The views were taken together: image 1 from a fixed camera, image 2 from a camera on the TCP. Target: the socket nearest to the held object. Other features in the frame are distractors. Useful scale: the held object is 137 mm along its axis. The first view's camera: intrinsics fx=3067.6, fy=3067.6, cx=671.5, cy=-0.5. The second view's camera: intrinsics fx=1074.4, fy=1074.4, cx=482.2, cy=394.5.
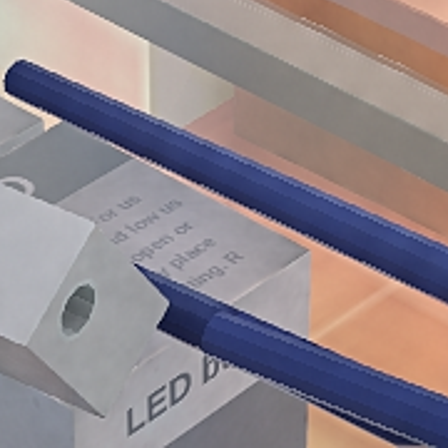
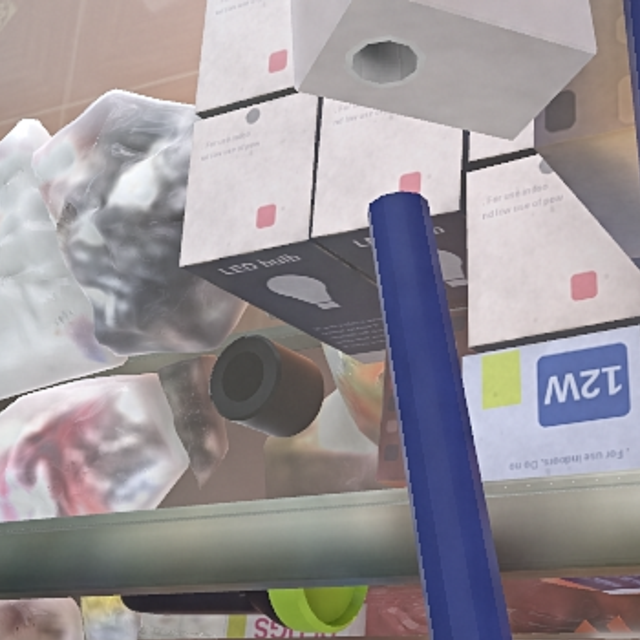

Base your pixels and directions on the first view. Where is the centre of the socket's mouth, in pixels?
(78, 310)
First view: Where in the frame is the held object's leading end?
(213, 333)
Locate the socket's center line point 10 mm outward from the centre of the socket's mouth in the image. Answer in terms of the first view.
(125, 330)
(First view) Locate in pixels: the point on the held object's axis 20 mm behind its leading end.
(317, 374)
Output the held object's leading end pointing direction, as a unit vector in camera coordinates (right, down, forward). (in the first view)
[-0.90, -0.31, 0.30]
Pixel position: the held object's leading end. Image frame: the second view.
(397, 207)
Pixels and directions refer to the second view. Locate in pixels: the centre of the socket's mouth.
(385, 62)
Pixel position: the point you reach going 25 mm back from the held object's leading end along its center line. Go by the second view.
(428, 388)
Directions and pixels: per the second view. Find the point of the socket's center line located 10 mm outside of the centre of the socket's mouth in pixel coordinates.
(390, 123)
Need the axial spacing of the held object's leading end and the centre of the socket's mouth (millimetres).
26.3
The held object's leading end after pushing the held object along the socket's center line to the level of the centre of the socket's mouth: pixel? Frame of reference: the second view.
(383, 37)
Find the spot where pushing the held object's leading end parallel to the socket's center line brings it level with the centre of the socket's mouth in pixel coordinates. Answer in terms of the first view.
(87, 280)
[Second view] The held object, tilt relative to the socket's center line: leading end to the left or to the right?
Left
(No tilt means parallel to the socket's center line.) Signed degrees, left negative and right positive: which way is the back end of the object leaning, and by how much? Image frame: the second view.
+4°
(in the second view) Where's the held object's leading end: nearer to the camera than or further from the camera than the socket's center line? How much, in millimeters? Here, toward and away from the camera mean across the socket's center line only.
5.5 mm nearer
